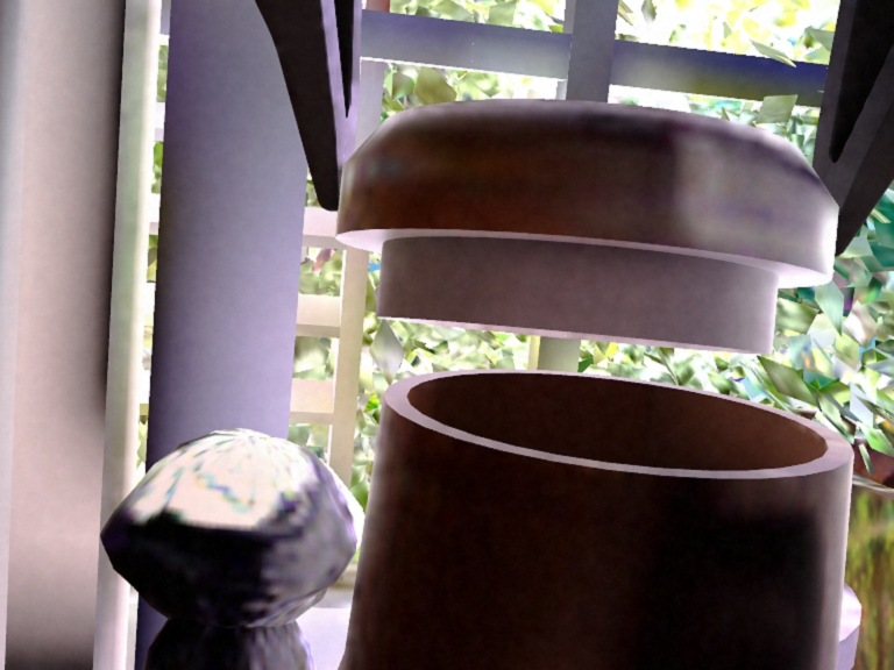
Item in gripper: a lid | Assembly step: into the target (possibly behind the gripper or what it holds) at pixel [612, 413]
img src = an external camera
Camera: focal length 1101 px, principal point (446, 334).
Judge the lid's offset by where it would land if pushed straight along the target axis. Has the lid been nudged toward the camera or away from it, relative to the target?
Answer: Toward it
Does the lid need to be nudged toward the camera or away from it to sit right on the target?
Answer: Away from it
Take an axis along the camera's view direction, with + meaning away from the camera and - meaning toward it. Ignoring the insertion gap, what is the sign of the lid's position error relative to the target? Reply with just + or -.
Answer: -
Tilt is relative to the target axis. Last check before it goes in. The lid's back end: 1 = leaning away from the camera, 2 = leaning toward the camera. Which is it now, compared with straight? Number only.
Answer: 1
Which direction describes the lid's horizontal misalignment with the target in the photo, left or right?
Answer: Left
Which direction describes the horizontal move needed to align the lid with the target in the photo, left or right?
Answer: Right
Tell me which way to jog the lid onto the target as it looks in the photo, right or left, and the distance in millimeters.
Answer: Right, 9 millimeters
